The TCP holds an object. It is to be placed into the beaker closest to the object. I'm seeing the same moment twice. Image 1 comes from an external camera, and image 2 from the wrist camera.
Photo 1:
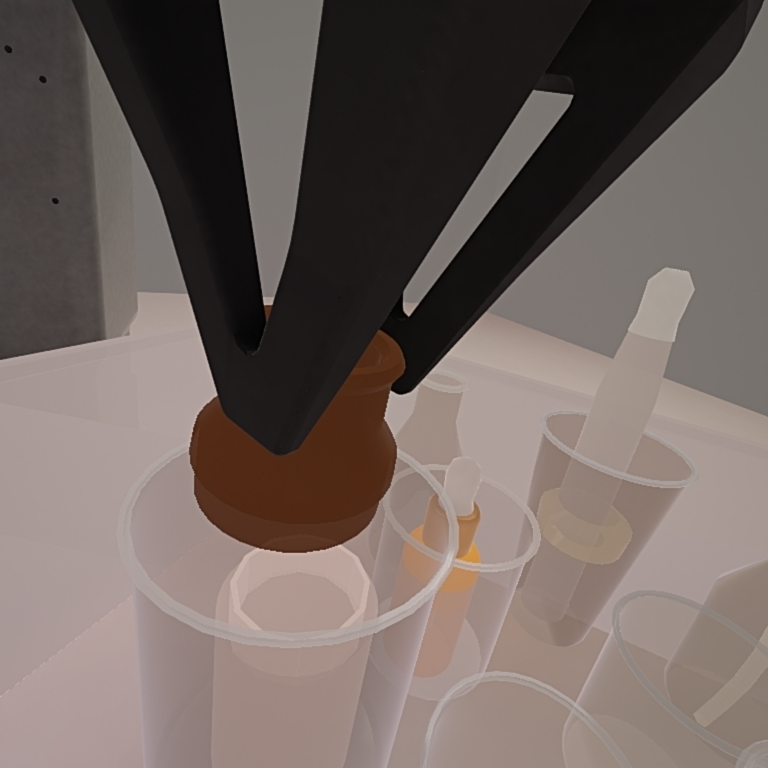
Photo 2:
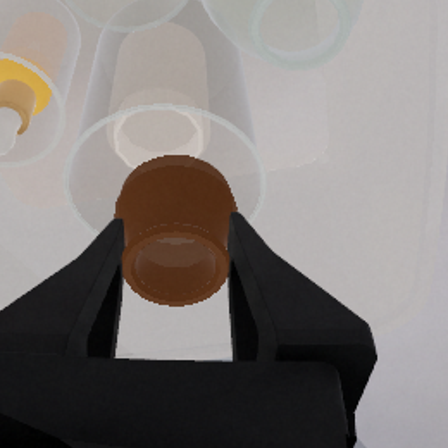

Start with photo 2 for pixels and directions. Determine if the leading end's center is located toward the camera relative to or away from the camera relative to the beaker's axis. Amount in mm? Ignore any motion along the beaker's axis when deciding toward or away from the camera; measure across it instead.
toward, 0.2 mm
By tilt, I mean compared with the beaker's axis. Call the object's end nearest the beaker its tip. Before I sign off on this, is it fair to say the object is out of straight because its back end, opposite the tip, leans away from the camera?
No
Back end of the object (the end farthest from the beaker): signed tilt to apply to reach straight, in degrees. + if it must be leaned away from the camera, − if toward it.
6°
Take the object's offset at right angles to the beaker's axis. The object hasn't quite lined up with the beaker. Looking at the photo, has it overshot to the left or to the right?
It has overshot to the right.
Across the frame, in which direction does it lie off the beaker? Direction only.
right
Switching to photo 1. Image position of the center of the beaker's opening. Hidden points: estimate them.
(302, 494)
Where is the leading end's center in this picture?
(291, 481)
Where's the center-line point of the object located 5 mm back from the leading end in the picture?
(295, 462)
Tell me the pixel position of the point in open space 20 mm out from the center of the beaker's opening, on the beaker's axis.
(312, 416)
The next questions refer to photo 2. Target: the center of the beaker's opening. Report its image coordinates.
(164, 191)
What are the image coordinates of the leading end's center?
(176, 202)
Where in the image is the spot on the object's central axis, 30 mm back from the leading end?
(175, 262)
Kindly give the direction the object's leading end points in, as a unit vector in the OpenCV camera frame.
[0.07, -0.66, 0.75]
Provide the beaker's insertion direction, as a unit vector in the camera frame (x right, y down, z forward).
[0.07, -0.73, 0.68]
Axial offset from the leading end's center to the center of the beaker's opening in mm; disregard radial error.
5.6 mm
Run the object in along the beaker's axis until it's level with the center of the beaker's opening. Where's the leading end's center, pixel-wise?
(176, 190)
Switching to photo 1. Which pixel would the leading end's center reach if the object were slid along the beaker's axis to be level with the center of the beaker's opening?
(289, 502)
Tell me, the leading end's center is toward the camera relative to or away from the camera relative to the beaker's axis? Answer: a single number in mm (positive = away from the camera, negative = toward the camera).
-3.0
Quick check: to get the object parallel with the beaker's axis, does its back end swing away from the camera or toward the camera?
away
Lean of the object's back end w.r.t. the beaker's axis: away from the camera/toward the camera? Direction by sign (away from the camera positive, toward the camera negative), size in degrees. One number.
-4
